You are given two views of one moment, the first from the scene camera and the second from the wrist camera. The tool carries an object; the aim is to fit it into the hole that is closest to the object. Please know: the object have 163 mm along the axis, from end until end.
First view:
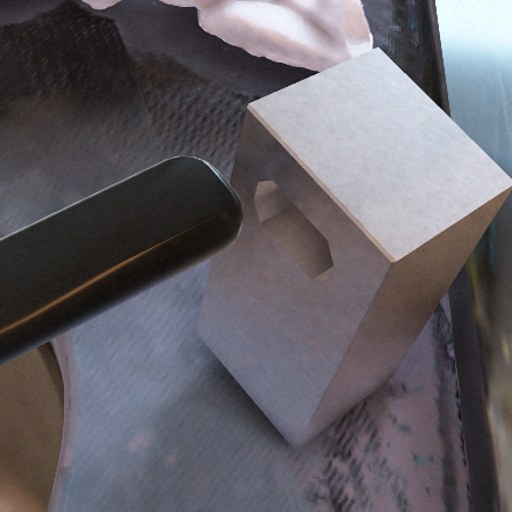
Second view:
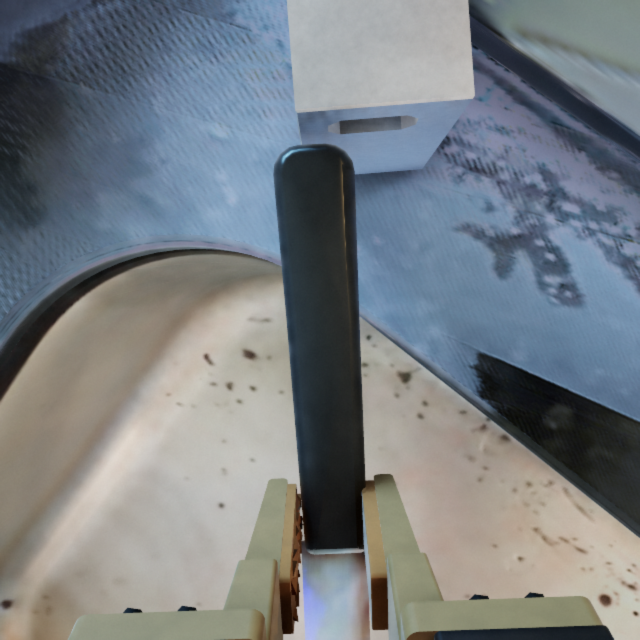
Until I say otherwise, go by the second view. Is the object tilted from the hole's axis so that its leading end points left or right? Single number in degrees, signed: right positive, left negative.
1
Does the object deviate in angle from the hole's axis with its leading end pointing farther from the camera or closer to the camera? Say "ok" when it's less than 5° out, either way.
ok
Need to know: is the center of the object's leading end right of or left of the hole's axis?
left
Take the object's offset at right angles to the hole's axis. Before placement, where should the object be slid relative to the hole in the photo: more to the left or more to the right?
It should be slid more to the right.
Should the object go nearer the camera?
Yes
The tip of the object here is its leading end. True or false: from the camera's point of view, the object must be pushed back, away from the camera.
False
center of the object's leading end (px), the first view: (225, 189)
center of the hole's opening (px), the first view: (292, 231)
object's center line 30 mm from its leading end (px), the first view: (58, 271)
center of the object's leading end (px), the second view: (311, 146)
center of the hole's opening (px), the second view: (372, 125)
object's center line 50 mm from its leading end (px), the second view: (325, 372)
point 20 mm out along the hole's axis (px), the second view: (379, 217)
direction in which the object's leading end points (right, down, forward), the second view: [-0.06, -1.00, -0.05]
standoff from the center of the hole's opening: 3 mm
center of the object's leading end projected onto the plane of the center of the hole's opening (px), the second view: (310, 132)
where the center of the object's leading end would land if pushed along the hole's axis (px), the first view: (240, 181)
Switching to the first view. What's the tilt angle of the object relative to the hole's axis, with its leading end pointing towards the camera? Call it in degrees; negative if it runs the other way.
2
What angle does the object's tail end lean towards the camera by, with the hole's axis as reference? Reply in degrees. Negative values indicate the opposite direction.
-2
